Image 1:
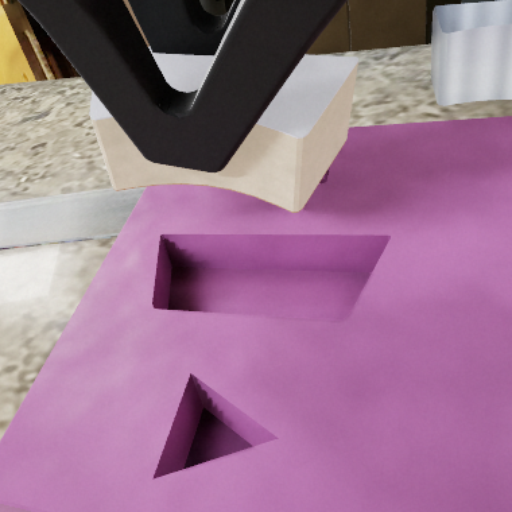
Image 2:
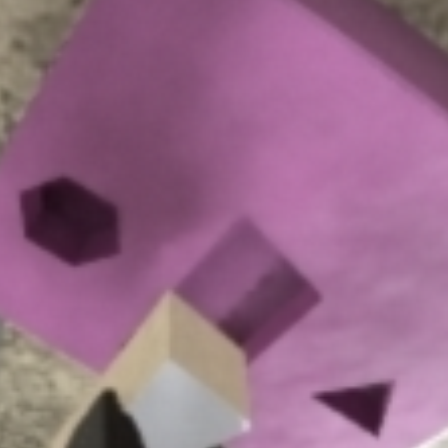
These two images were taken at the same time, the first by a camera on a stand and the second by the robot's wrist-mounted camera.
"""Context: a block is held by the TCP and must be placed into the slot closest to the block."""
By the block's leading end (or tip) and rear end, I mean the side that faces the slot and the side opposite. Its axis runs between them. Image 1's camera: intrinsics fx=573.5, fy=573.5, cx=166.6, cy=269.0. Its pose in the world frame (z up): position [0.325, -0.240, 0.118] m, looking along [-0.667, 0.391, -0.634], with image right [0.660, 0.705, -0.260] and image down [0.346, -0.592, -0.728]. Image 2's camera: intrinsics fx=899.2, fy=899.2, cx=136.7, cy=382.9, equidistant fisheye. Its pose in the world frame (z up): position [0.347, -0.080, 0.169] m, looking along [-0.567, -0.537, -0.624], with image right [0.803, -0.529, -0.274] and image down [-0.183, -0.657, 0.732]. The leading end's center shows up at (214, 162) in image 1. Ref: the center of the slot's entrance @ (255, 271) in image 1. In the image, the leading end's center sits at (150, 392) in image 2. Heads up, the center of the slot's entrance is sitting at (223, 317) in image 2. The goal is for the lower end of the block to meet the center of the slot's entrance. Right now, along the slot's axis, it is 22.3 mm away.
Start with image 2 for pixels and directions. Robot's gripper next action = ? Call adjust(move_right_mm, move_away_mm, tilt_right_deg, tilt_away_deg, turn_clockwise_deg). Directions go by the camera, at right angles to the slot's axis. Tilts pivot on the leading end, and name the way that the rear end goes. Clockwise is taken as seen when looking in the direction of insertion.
adjust(9.1, -3.4, -13, 7, 0)
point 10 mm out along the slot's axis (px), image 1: (246, 235)
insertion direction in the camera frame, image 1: [0.26, 0.73, 0.63]
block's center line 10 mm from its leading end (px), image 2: (150, 430)
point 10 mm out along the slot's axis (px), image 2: (212, 351)
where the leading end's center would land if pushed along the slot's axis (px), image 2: (178, 314)
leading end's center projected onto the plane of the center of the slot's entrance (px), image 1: (235, 247)
